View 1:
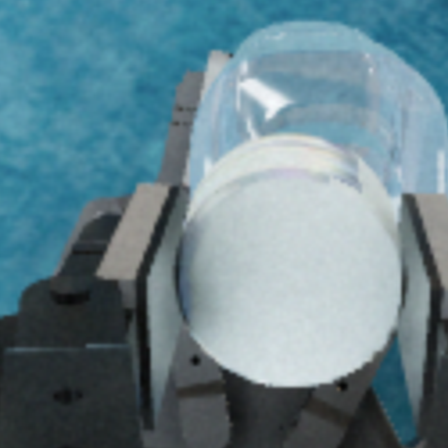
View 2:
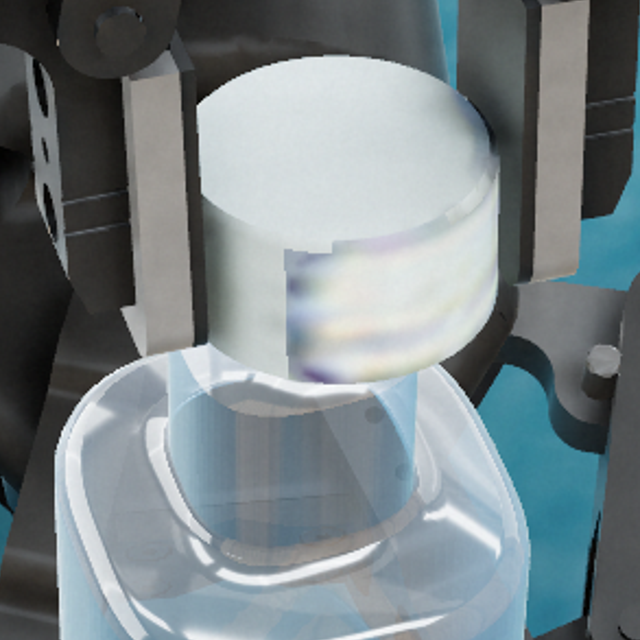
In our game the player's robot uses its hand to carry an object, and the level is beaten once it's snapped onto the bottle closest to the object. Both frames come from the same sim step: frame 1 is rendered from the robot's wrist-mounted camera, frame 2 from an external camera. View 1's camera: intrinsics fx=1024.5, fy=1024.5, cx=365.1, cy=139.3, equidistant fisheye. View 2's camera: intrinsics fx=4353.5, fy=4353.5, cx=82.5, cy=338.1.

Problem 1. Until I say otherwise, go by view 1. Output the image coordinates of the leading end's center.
(291, 237)

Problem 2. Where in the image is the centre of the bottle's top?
(326, 223)

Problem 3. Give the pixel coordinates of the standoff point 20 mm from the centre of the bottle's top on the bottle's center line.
(331, 258)

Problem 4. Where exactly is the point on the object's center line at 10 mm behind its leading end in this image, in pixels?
(291, 263)

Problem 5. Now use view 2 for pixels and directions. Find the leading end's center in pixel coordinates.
(337, 283)

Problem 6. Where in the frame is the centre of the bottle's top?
(292, 320)

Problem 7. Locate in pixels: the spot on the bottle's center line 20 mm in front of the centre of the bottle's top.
(294, 185)

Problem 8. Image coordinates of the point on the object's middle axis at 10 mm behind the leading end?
(336, 208)

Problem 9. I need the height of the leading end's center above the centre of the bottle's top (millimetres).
2.3 mm

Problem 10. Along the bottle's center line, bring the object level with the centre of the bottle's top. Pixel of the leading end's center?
(337, 298)

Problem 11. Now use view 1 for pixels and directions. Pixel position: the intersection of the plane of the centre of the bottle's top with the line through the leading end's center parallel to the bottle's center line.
(291, 233)

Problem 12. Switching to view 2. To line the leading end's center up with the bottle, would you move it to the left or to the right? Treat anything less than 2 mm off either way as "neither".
left

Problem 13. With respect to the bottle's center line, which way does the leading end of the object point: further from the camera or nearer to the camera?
nearer

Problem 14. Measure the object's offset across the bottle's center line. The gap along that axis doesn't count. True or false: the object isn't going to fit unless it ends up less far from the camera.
True

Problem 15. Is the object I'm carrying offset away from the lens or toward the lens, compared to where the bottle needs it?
It's offset away from the lens.

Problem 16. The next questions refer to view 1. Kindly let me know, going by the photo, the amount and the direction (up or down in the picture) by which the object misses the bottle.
Down, 1.6 mm

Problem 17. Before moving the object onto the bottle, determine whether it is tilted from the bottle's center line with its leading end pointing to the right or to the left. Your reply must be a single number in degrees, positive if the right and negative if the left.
0.5
